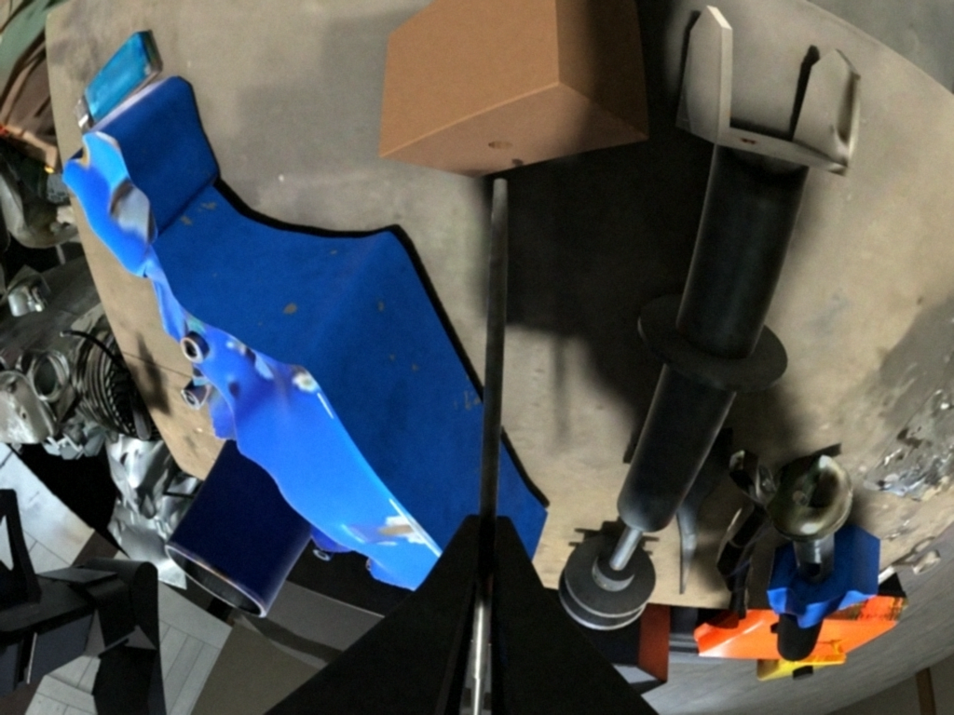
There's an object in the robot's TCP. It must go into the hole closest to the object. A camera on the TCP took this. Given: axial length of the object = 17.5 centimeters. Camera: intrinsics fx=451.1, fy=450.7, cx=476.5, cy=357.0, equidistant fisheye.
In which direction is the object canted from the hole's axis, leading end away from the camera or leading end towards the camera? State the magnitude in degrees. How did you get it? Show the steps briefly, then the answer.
If it were straight, the object would be seen about 75° from end-on
It's seen about 69° from end-on
Its back end leans 75 - 69 = 6° towards the camera, so its leading end points away from the camera
=> 6 deg away
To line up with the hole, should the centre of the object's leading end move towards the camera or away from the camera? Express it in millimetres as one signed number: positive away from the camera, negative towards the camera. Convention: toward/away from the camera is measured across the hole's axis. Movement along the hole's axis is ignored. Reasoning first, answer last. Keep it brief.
Leading end at [500, 181], hole at [500, 145]
Gap along the axis ≈ 10.2 mm
Pushed straight in, it lands at [501, 141]
Its miss has a component of 3.4 px towards the camera
Scale that way ≈ 1.34 px/mm
Offset = 3.4 / 1.34 = 2.5 mm
=> 2.5
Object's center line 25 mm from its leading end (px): [497, 284]
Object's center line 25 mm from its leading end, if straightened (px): [498, 284]
